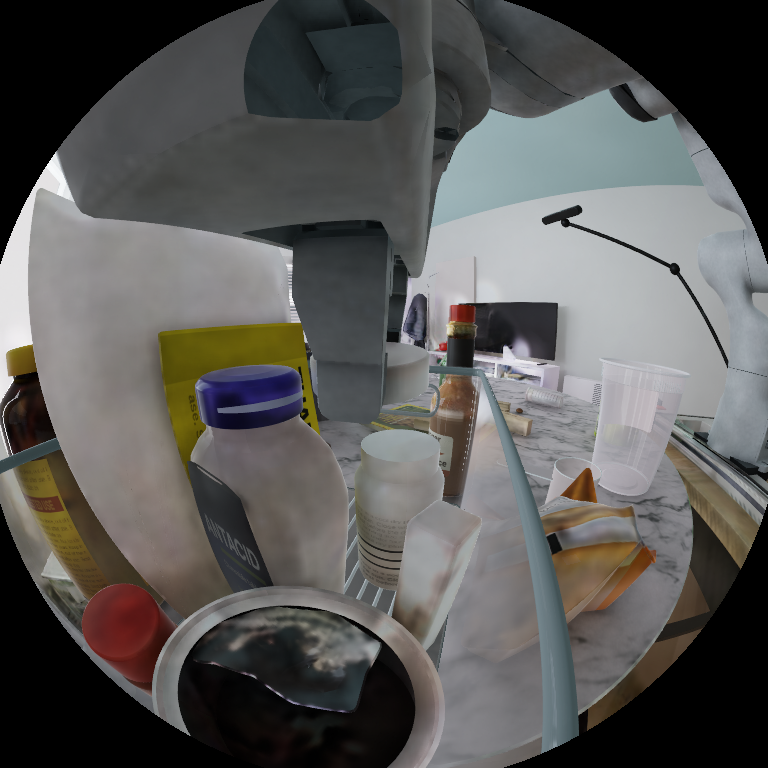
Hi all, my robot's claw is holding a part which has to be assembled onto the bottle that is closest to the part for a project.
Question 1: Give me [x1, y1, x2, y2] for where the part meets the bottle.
[230, 330, 470, 570]
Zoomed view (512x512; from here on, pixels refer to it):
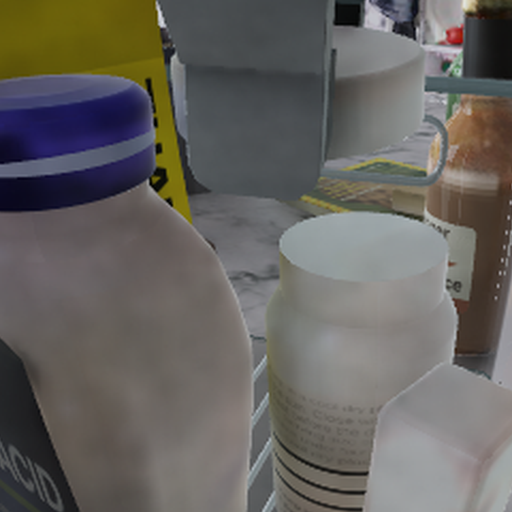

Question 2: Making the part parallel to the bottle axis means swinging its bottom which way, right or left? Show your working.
Bottom at (299, 113)
10 mm back along its center line: (298, 62)
If it were straight, that would be at (300, 61)
The difference has a component of 1.5 px left
At about 5.35 px/mm, that's 1.5 / 5.35 = 0.3 mm
Its upper end leans asin(0.3 / 10) = 2° that way, so its bottom points right
Answer: left

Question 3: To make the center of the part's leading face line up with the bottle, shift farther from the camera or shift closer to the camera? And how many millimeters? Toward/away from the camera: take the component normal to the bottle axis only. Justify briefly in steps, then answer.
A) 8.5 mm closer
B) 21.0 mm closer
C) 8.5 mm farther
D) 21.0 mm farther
Bottom at (299, 113), bottle at (364, 241)
Gap along the axis ≈ 35.7 mm
Pushed straight on, it lands at (300, 281)
Its miss has a component of 40.6 px closer to the camera
Scale that way ≈ 1.93 px/mm
Offset = 40.6 / 1.93 = 21.0 mm
Answer: D

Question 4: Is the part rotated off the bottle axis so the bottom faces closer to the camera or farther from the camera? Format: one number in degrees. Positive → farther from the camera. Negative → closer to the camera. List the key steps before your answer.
If it were straight, the part would be seen about 78° from end-on
It's seen about 71° from end-on
Its upper end leans 78 - 71 = 7° closer to the camera, so its bottom points farther from the camera
Answer: 7

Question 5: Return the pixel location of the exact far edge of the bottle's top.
(361, 211)

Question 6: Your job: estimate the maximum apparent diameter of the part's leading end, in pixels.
246

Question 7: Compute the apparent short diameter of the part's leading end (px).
83

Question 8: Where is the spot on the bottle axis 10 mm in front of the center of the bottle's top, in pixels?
(365, 203)

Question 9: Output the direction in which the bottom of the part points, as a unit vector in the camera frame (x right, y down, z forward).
[0.02, 0.94, 0.33]
